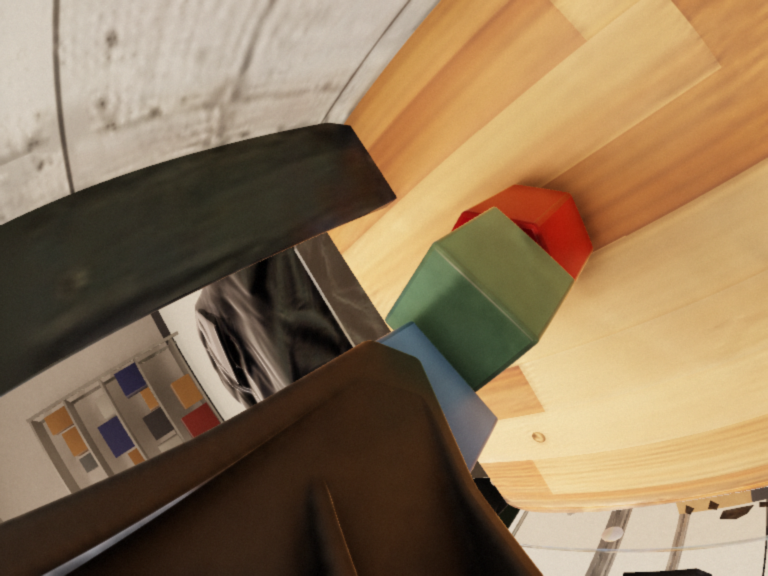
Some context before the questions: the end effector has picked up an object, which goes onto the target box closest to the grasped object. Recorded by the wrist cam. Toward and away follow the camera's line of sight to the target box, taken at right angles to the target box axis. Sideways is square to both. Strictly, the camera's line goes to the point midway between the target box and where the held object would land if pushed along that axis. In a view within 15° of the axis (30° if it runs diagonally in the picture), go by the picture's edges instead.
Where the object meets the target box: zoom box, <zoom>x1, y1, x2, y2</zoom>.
<zoom>220, 110, 650, 540</zoom>
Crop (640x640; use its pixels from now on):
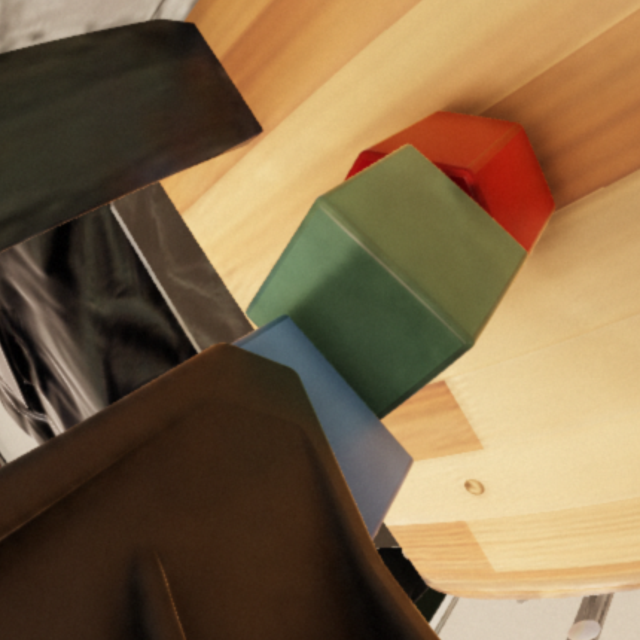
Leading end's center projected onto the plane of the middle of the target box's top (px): [315, 410]

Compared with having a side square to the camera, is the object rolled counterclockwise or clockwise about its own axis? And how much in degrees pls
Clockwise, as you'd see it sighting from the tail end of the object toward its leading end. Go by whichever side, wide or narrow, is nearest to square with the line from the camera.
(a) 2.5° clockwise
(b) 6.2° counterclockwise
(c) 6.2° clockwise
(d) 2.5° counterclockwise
c

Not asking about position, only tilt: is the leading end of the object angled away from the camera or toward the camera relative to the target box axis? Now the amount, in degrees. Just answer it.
Away, 20.5°

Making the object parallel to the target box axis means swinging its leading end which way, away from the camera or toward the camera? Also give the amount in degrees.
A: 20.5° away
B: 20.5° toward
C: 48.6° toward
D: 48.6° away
B
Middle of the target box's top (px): [342, 329]
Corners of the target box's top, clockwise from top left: [315, 193], [476, 347], [362, 436], [239, 313]

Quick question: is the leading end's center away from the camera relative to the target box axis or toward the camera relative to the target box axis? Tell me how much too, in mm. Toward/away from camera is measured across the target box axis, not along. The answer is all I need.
Away, 18 mm

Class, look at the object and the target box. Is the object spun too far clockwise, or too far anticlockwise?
clockwise

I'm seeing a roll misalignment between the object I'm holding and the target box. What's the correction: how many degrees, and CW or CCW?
4.0° CCW
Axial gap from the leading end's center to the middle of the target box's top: 7 mm
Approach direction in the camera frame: [0.64, -0.42, 0.65]
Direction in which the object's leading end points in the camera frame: [0.49, -0.17, 0.86]
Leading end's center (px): [292, 433]
